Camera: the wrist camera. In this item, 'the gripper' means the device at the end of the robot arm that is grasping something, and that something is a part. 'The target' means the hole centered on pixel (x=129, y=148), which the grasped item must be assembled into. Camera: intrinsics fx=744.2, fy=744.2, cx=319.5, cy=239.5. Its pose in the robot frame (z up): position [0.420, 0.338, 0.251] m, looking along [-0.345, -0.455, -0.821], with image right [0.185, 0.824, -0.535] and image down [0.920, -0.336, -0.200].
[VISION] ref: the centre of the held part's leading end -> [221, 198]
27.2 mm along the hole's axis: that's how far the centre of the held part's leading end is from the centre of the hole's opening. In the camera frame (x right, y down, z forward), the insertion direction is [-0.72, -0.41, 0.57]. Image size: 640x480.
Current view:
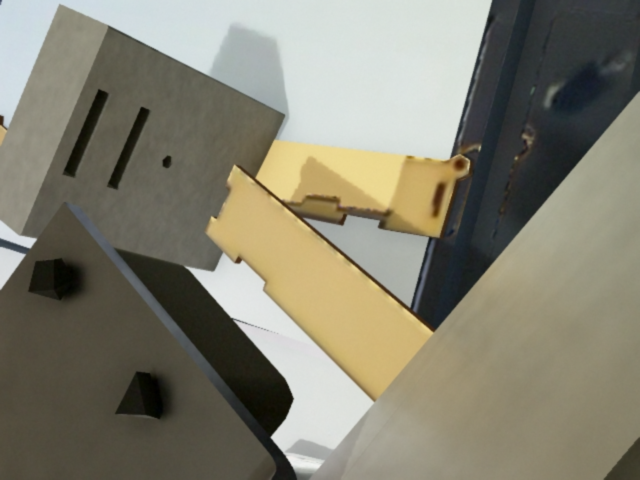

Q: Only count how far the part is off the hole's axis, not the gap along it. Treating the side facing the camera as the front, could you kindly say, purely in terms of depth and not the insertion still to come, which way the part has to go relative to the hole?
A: Toward the front

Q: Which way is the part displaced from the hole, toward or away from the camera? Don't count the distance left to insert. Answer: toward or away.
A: away

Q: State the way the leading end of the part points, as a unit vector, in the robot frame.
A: [-0.80, -0.60, -0.09]

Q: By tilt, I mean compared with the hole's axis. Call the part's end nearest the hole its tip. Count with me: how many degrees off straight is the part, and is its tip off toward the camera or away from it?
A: 4 degrees, away from the camera.

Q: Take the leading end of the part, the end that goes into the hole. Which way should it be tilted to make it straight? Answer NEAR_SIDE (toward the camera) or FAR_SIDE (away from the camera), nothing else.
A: NEAR_SIDE

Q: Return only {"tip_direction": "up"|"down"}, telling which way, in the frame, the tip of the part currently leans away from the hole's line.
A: {"tip_direction": "up"}

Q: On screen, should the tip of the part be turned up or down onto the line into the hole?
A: down

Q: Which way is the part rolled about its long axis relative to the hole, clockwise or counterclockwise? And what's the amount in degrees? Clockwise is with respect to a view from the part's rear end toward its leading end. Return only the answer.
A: Counterclockwise, 9°

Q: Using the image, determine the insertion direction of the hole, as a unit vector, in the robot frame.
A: [-0.70, -0.71, 0.00]

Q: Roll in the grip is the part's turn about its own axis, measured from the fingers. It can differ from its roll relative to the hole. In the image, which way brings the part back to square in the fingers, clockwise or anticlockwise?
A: clockwise

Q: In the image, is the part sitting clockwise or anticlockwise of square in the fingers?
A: anticlockwise

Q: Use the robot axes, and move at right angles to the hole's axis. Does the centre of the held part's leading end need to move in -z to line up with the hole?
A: No

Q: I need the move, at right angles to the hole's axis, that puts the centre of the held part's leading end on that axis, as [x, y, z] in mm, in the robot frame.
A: [-0.8, 0.8, 19.3]
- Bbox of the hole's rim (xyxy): [106, 106, 152, 190]
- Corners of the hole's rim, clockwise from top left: [141, 106], [152, 111], [118, 190], [106, 186]
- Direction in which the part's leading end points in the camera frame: [-0.59, -0.52, 0.62]
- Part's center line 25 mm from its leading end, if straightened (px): [274, 230]
